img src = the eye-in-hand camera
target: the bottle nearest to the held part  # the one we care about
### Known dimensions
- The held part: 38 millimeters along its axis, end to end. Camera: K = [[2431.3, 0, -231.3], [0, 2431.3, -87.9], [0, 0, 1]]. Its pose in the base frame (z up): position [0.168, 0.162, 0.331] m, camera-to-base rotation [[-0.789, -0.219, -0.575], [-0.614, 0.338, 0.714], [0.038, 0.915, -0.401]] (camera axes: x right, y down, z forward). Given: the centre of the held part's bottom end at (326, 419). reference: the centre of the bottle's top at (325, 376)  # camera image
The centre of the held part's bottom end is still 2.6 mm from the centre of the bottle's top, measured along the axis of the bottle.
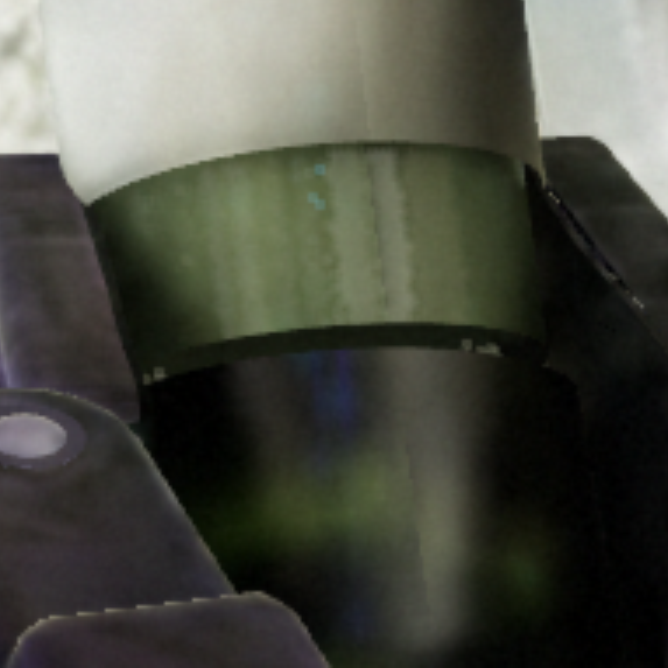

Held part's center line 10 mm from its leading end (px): (346, 581)
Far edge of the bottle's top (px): (330, 419)
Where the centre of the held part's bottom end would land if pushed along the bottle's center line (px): (321, 378)
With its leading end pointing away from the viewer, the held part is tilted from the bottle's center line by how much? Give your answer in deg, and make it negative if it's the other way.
4
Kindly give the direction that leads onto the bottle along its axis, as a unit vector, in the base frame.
[0.00, 0.00, -1.00]
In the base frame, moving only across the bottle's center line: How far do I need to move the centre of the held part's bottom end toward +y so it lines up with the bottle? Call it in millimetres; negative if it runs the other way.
0
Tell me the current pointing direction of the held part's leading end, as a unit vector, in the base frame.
[-0.05, 0.03, -1.00]
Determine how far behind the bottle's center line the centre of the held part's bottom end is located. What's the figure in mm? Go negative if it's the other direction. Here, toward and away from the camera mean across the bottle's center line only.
0
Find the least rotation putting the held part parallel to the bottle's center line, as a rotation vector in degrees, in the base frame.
[-2, -3, 0]
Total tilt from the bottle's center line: 4 degrees
